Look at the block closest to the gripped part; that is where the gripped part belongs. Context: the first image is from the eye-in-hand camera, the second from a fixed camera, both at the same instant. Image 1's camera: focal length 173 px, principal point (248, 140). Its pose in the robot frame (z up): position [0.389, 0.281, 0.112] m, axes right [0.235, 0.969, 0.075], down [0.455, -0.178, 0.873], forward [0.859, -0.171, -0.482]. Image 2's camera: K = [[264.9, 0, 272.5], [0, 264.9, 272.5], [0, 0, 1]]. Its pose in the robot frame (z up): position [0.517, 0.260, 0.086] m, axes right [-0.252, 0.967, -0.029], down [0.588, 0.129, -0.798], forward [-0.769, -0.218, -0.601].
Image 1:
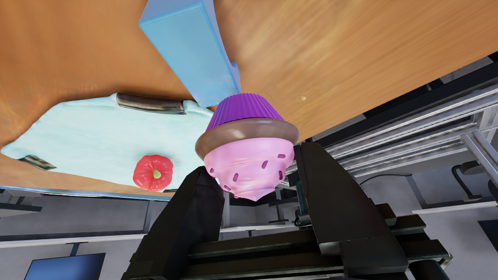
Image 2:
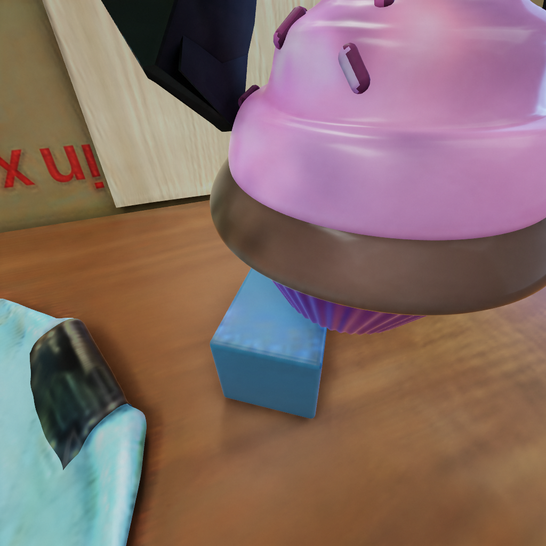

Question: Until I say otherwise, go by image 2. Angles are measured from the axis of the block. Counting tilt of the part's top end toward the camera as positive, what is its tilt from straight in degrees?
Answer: 7°

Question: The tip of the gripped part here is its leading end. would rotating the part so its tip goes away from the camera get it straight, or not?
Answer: no

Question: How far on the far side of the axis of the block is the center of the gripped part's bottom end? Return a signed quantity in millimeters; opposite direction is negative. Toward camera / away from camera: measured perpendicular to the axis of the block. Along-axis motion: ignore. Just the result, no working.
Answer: -19.3

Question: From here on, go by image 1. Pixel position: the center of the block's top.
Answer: (201, 71)

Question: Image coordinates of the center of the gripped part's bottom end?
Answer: (242, 107)

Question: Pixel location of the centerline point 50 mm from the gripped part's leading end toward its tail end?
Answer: (255, 196)

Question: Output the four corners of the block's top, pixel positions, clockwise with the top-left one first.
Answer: (135, 24), (201, 2), (242, 100), (201, 109)

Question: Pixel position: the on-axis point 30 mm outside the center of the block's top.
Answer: (198, 114)

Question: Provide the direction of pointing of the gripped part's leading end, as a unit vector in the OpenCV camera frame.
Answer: [-0.14, -0.91, 0.38]

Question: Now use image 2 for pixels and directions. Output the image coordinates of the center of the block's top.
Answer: (286, 282)

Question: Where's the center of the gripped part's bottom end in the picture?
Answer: (344, 282)

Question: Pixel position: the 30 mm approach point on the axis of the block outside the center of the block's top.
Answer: (286, 196)

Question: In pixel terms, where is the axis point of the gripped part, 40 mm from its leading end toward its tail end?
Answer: (395, 71)

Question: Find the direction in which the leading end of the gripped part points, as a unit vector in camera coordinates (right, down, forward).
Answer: [0.02, 0.72, 0.70]

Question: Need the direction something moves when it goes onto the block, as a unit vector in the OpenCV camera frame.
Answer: [0.03, 0.80, 0.60]

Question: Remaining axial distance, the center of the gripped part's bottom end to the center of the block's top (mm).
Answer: 17.0 mm

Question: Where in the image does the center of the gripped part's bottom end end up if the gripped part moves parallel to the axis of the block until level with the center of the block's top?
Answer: (336, 330)

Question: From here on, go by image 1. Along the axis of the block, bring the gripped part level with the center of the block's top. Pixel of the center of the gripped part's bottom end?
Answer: (240, 86)

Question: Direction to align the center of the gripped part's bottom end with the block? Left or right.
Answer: left

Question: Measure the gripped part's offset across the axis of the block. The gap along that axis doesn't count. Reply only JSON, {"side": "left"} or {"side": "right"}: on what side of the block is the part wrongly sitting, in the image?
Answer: {"side": "right"}

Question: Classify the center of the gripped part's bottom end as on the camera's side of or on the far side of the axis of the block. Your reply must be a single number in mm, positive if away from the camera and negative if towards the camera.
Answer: +10.0

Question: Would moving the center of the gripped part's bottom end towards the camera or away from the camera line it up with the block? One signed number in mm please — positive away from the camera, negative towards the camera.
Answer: -10.0
